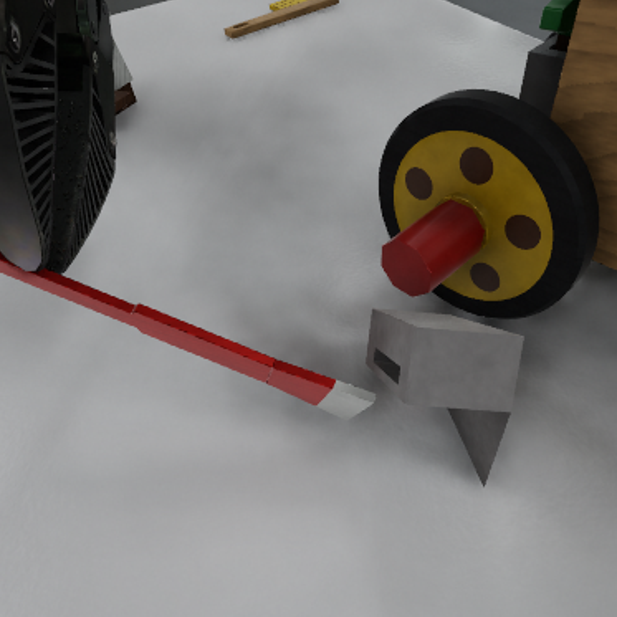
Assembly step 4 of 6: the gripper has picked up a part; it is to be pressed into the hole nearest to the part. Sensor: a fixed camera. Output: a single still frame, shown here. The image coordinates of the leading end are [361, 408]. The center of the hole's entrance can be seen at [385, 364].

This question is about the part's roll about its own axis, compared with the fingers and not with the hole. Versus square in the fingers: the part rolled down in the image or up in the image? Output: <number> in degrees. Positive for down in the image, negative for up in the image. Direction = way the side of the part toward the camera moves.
-23
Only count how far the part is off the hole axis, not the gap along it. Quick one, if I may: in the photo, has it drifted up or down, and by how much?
Down, 13.5 mm
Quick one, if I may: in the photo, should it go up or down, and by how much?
Up, 13.5 mm
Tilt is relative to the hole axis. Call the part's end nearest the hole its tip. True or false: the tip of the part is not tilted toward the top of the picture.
True
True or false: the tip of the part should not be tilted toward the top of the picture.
False
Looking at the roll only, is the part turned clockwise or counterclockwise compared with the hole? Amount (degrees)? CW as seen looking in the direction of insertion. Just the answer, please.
Counterclockwise, 29°
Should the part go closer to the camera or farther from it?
Closer
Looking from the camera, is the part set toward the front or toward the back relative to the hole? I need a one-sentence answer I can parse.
It is set toward the back.
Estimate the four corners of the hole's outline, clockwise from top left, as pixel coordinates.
[375, 347], [400, 366], [398, 385], [373, 362]
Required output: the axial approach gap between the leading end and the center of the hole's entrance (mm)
2.7 mm
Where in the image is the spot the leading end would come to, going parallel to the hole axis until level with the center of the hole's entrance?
[370, 409]
